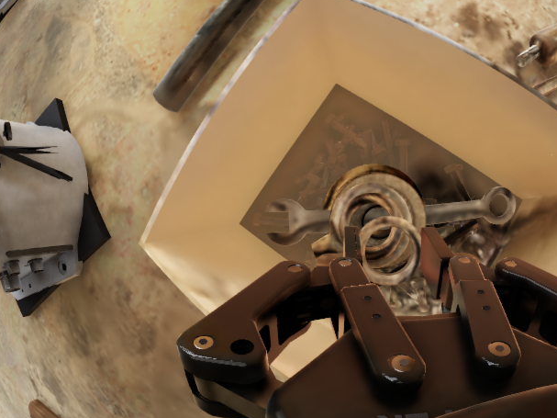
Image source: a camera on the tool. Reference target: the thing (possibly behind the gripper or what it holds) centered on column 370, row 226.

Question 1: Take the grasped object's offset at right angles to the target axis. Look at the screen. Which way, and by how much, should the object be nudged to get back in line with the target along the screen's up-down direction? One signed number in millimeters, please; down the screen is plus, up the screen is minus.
-12.2 mm

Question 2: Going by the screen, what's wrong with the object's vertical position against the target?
It's low

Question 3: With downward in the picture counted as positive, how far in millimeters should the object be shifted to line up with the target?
-12.2 mm

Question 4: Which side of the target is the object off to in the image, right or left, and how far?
Right, 8.9 mm
